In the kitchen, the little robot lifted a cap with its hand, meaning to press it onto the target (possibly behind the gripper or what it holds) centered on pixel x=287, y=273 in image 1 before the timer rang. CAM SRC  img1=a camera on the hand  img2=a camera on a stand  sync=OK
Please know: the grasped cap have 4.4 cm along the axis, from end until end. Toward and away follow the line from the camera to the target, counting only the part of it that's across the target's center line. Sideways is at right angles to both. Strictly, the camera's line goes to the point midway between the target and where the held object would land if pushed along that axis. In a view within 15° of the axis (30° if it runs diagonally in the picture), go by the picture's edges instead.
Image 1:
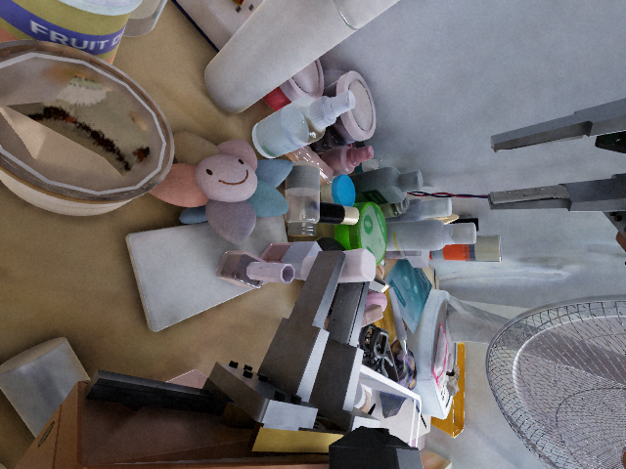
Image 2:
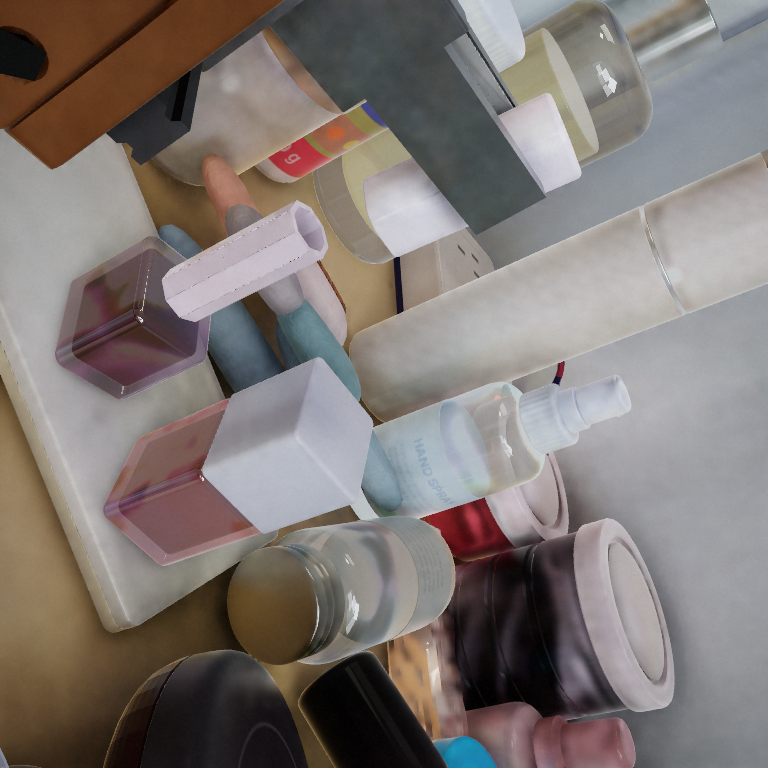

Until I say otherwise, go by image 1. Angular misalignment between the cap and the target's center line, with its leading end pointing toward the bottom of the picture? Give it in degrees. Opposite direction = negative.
7

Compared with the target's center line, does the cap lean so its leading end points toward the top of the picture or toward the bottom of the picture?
Down

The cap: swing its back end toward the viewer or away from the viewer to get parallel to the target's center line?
Away

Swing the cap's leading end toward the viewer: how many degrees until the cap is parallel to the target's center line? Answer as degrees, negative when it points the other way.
2

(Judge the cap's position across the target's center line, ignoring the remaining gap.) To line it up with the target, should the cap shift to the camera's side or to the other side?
the camera's side

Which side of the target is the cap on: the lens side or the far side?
the far side
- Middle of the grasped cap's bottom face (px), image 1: (309, 270)
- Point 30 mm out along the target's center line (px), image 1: (321, 277)
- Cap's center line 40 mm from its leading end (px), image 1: (363, 265)
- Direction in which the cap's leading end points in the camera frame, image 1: [-0.74, 0.18, 0.65]
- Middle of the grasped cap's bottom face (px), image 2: (380, 218)
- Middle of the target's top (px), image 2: (309, 229)
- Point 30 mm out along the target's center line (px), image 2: (421, 170)
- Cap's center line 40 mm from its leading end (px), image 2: (550, 141)
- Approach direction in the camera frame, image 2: [-0.83, 0.34, 0.43]
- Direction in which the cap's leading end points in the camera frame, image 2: [-0.89, 0.34, 0.31]
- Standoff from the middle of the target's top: 16 mm
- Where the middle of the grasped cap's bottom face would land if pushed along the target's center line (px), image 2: (321, 248)
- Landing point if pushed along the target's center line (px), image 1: (292, 269)
